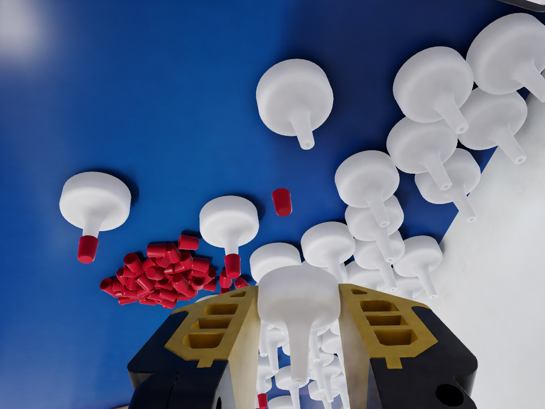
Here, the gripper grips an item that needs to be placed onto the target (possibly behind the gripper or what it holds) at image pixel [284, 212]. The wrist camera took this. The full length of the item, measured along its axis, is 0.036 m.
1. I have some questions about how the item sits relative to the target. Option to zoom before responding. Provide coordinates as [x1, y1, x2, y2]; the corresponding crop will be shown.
[220, 160, 450, 390]
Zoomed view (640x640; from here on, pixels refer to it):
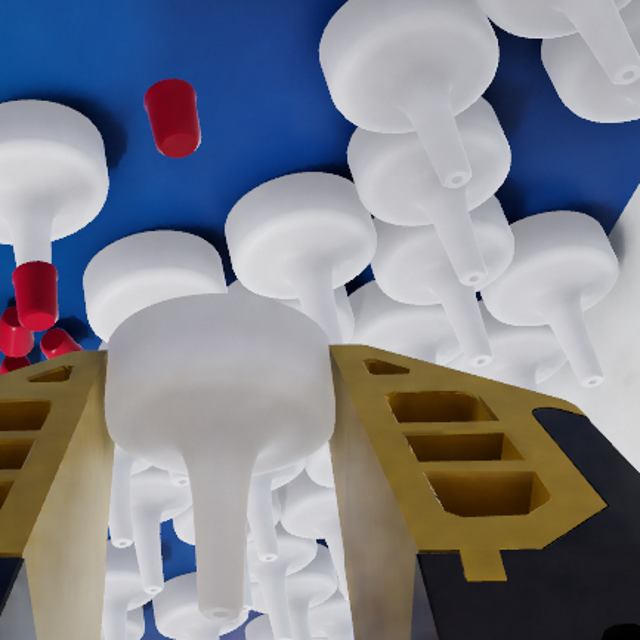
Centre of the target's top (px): (179, 145)
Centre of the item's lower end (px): (219, 355)
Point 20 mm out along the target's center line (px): (200, 249)
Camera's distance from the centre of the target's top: 18.9 cm
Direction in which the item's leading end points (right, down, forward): [0.03, -0.75, 0.66]
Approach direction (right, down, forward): [-0.13, -0.73, 0.67]
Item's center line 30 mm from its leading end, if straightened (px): (260, 561)
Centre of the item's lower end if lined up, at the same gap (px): (215, 324)
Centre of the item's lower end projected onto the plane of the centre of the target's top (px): (183, 178)
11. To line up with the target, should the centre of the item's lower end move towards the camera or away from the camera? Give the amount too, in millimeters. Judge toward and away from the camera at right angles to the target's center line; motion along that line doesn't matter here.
Towards, 8.1 mm
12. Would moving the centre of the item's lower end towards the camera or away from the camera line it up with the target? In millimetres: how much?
Towards, 8.1 mm
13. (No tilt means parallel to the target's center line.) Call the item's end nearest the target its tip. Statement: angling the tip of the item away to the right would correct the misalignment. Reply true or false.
false
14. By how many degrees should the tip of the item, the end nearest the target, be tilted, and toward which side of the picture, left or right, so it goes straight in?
10° to the left
